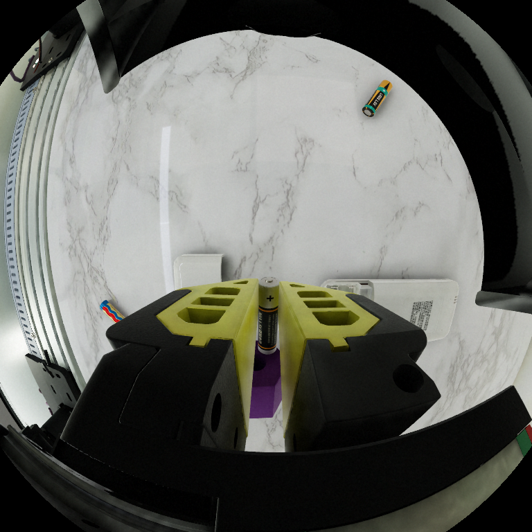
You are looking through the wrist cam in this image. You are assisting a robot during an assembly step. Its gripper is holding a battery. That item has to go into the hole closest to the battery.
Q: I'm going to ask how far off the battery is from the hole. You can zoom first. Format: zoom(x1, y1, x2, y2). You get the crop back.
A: zoom(200, 280, 320, 400)
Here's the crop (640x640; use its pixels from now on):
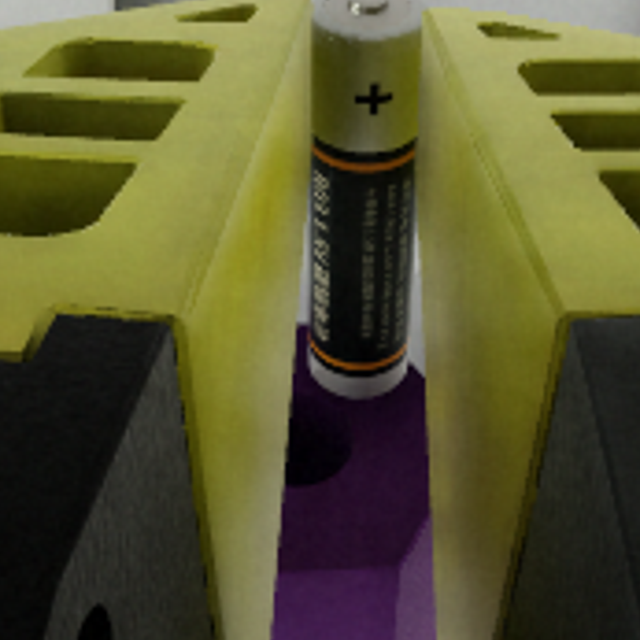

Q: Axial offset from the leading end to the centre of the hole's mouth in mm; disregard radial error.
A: 0.8 mm

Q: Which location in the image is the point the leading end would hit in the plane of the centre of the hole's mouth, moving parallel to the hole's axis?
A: x=358, y=370

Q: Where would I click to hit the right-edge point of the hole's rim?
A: x=354, y=438

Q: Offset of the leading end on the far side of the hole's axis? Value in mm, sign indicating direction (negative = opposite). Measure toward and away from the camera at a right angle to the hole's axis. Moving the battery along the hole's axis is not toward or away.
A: 8.6

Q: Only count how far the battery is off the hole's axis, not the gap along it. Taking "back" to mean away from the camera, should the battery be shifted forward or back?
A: forward

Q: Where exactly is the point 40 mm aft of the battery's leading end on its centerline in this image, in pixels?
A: x=367, y=42

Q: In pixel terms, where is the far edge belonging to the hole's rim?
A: x=296, y=393

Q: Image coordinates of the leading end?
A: x=358, y=366

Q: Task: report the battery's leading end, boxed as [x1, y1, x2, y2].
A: [309, 331, 407, 402]

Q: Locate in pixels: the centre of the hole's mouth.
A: x=296, y=439

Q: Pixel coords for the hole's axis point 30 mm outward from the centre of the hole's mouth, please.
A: x=285, y=236

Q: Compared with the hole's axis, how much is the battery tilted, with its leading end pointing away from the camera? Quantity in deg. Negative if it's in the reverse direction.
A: -5

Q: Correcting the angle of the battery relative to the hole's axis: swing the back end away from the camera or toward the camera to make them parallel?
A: toward

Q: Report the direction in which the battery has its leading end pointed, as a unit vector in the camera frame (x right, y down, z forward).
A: [-0.02, 0.90, 0.44]

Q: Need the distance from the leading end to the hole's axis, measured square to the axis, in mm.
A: 10.7 mm
